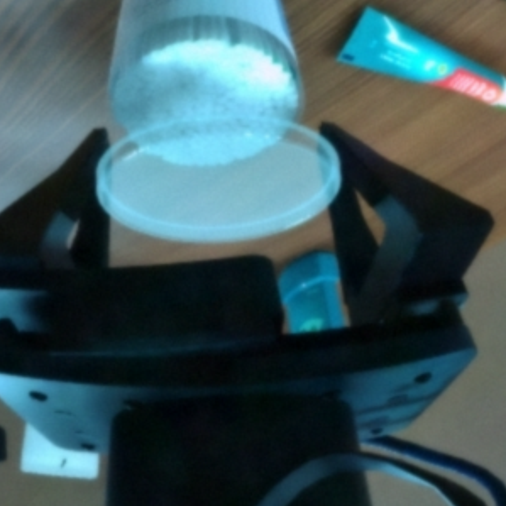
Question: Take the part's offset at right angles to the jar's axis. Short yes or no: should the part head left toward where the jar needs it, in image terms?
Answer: Yes
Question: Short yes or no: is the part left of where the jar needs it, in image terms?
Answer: No
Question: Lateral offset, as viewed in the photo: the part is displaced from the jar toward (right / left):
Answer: Right
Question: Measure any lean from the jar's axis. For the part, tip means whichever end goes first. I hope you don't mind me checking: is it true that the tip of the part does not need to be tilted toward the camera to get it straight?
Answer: Yes
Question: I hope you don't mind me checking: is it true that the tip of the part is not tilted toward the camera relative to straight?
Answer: No
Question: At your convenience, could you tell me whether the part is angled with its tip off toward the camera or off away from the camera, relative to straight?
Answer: Toward
